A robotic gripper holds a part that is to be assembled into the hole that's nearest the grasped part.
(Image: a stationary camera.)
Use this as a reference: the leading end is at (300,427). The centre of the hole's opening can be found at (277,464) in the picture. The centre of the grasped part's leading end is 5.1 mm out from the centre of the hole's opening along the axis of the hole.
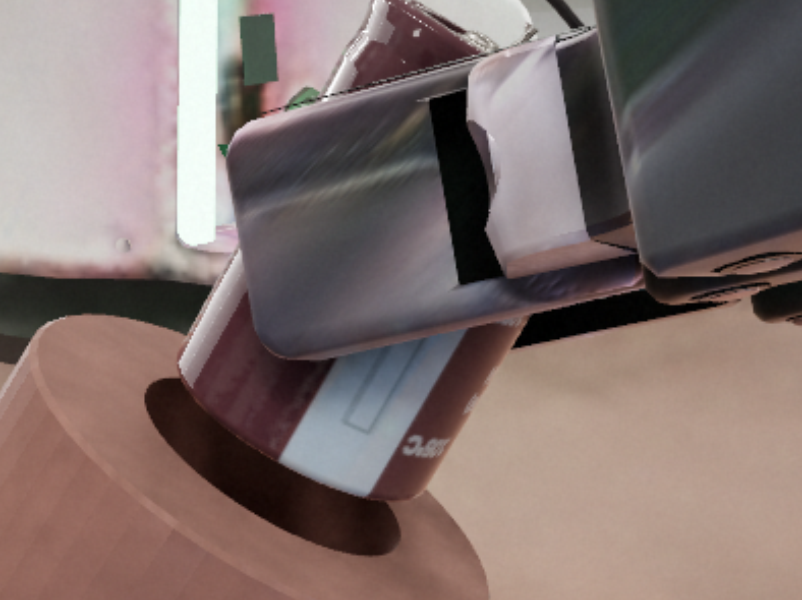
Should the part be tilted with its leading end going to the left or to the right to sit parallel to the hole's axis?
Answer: left
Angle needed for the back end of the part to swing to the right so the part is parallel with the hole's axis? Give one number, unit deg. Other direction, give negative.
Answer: 3.5
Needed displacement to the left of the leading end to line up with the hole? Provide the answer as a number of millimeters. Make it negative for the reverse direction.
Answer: 0
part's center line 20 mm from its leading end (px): (390,271)
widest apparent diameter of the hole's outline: 295 px
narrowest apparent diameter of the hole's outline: 99 px
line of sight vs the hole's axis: 70.3°
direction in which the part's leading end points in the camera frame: [-0.52, 0.82, 0.22]
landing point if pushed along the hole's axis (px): (276,463)
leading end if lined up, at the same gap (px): (301,427)
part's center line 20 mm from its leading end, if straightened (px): (399,278)
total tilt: 3.5°
